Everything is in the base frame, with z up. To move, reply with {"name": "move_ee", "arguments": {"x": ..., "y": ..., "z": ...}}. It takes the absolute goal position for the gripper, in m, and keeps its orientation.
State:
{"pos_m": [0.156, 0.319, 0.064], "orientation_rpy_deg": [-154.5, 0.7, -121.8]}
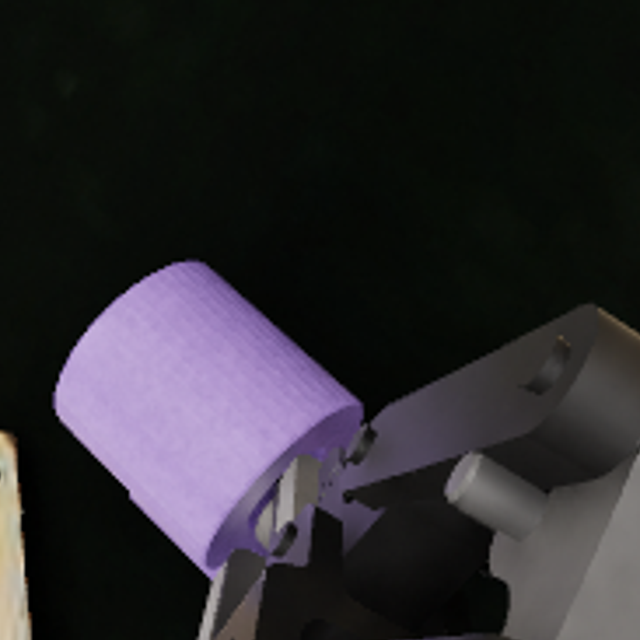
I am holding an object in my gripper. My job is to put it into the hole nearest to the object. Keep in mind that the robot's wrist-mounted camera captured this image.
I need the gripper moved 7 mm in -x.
{"name": "move_ee", "arguments": {"x": 0.149, "y": 0.319, "z": 0.064}}
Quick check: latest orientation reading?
[-154.5, 0.7, -121.8]
